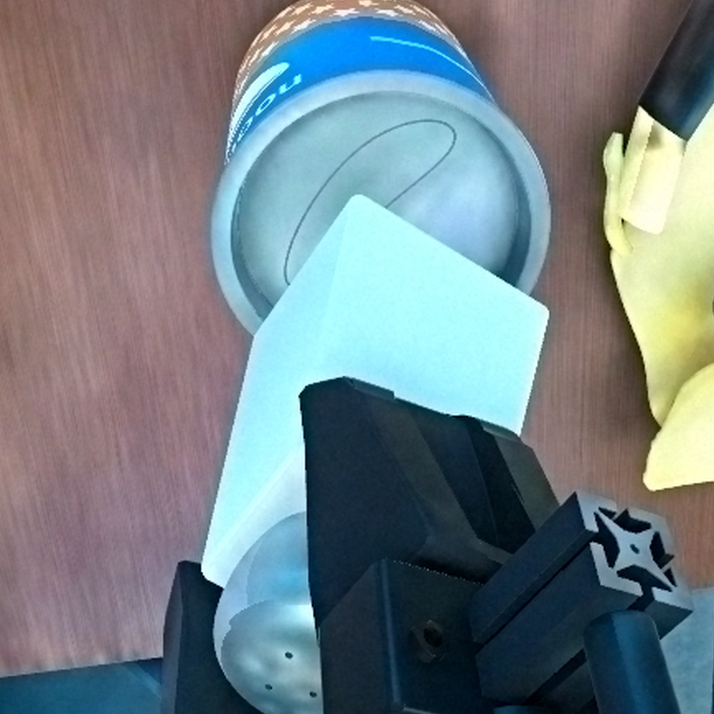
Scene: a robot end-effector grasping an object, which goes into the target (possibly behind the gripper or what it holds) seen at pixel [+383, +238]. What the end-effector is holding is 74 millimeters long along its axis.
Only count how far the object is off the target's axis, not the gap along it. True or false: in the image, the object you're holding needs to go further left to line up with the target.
False

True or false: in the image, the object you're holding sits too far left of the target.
True

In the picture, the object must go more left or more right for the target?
More right

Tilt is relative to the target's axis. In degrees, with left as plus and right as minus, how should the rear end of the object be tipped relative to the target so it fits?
-15.5°

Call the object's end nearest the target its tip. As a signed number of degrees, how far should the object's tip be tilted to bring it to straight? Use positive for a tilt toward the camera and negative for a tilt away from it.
-2.8°

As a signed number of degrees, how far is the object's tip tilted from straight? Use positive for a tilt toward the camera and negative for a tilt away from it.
+2.8°

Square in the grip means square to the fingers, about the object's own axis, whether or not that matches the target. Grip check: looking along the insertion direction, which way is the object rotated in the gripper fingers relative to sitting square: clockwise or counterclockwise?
Clockwise

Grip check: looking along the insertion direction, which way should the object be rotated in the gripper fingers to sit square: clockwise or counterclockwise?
Counterclockwise

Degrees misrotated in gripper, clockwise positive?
+1.8°

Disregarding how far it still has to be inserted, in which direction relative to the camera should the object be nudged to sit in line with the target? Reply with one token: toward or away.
away

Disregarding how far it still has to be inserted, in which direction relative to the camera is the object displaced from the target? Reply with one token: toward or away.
toward

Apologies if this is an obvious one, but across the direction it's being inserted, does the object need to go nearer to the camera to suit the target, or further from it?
further
